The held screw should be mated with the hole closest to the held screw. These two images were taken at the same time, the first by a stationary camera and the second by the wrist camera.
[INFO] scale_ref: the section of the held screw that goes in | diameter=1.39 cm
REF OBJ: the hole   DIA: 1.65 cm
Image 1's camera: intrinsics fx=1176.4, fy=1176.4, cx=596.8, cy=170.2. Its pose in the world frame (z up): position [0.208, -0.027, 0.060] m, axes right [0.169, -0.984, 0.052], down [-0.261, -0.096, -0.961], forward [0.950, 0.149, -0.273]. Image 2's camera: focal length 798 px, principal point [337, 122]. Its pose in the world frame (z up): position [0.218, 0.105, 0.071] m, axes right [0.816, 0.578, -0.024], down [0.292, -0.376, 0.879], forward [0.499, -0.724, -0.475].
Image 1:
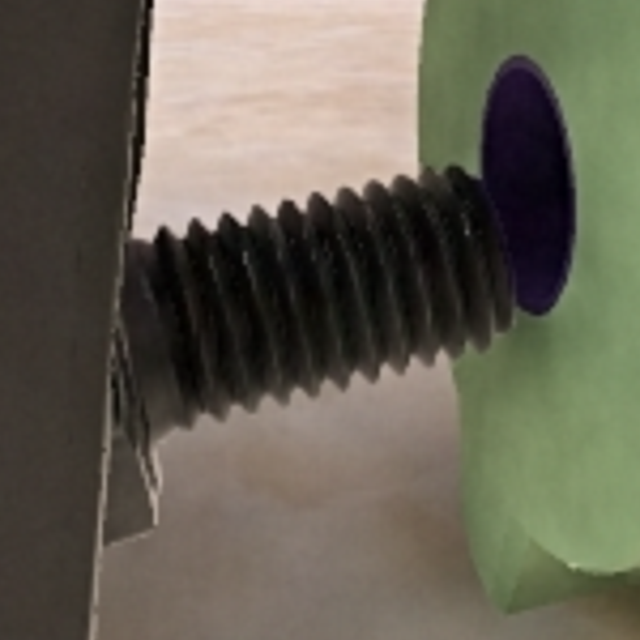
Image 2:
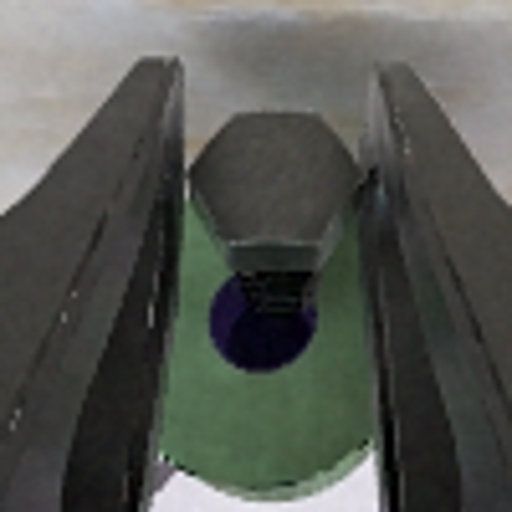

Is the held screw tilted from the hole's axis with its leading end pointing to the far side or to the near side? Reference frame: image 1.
Near side
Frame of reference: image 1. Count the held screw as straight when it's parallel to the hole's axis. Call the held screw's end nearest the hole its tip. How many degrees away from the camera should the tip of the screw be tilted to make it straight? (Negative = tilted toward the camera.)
4°
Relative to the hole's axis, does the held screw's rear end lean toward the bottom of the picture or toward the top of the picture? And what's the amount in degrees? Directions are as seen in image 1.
8 degrees down
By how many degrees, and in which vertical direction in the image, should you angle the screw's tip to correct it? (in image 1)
8° down
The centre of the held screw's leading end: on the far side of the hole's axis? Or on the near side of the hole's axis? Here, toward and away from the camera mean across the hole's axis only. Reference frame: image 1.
Far side
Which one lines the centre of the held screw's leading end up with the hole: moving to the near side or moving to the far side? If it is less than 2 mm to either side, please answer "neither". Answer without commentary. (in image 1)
Near side
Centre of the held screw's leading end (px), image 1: [487, 249]
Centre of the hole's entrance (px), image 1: [523, 185]
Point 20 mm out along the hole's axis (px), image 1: [223, 209]
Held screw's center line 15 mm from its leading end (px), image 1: [278, 299]
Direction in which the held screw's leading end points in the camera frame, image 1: [0.91, -0.20, 0.36]
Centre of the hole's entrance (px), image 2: [262, 317]
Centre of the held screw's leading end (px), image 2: [282, 282]
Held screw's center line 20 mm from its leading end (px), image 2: [279, 223]
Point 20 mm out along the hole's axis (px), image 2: [252, 281]
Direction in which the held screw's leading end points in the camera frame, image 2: [-0.04, 0.60, 0.80]
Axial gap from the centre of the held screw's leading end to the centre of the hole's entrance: 1.4 mm
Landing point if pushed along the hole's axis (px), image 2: [282, 284]
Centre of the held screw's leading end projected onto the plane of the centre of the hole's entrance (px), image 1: [505, 247]
